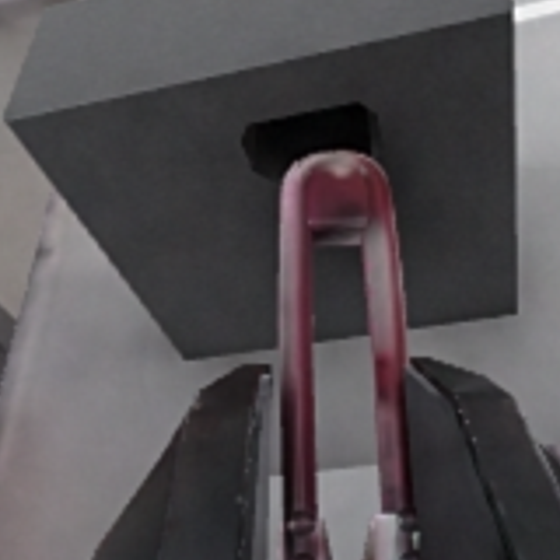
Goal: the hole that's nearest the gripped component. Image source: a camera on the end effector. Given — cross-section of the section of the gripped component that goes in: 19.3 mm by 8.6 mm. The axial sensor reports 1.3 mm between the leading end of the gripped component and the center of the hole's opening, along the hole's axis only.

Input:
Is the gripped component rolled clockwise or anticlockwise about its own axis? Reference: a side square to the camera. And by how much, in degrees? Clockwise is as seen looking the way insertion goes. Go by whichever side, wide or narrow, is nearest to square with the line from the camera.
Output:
clockwise, 3 deg
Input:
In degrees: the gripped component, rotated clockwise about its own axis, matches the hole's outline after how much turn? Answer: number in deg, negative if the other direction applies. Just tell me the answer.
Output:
-13
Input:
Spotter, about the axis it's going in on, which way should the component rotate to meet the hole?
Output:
Counterclockwise
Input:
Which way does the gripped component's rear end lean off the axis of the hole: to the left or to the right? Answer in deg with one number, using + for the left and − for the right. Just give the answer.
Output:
-1
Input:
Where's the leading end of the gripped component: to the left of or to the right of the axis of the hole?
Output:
right
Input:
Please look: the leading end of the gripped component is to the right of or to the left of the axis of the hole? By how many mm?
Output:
right, 4.0 mm
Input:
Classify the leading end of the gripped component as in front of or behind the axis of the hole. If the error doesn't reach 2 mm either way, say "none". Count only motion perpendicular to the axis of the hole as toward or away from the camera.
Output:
behind
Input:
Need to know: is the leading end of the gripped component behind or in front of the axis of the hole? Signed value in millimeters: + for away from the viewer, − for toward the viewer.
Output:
2.6
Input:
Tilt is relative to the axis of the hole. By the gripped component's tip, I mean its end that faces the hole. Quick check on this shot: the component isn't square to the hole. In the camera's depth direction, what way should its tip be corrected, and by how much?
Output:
Away from the camera, 11°
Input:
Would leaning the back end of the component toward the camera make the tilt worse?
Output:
No
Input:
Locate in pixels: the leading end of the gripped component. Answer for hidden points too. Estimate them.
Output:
(335, 159)
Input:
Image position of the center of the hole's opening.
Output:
(312, 143)
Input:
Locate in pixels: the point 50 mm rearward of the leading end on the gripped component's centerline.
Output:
(345, 432)
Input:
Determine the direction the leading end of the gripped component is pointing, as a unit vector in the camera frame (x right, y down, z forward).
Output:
[-0.02, -0.91, 0.41]
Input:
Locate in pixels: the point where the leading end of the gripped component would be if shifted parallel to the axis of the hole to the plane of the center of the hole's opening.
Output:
(334, 154)
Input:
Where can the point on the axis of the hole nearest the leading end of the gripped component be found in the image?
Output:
(312, 148)
